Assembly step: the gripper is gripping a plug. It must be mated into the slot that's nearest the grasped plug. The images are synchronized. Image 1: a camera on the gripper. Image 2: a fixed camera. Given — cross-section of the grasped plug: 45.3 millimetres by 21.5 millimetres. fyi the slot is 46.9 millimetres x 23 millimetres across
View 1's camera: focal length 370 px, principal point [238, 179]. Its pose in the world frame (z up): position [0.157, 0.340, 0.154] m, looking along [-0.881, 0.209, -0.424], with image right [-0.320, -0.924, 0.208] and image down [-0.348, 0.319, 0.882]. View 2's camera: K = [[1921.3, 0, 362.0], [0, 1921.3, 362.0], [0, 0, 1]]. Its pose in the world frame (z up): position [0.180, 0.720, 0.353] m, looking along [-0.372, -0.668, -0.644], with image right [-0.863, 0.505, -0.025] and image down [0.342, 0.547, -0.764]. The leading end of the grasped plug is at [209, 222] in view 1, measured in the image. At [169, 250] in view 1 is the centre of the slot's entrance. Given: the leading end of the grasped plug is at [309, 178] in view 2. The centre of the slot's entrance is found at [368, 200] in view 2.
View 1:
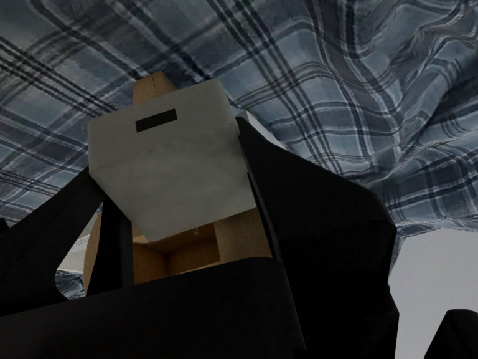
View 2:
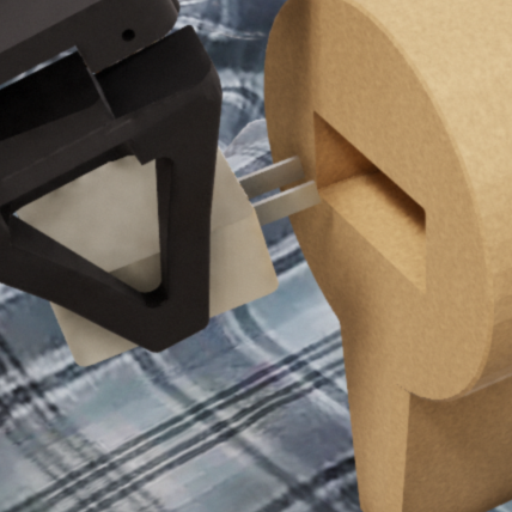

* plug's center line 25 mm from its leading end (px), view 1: [193, 192]
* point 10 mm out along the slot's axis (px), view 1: [157, 246]
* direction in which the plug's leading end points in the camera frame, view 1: [0.18, 0.56, 0.81]
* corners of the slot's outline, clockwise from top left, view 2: [313, 109], [425, 210], [425, 295], [317, 192]
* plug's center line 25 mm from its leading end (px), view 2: [209, 217]
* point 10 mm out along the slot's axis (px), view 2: [329, 215]
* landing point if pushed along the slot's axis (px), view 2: [318, 175]
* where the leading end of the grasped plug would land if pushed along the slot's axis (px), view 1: [211, 223]
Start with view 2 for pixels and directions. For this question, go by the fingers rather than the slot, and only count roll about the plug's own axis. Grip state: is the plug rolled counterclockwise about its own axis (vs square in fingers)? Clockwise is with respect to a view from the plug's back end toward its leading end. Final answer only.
yes
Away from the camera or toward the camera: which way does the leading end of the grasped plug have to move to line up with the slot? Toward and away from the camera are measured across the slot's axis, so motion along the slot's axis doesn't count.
toward
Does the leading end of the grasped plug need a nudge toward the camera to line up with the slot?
yes
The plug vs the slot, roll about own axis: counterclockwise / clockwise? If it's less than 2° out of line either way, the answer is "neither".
counterclockwise
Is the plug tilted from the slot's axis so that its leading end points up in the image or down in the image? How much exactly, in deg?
1.1° up
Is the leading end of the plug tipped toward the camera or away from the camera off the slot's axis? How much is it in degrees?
16.1° toward
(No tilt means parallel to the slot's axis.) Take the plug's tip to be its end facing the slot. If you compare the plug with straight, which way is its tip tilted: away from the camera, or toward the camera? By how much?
Toward the camera, 16.1 degrees
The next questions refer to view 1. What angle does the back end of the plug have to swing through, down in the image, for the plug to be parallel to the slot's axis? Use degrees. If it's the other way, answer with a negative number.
15.9
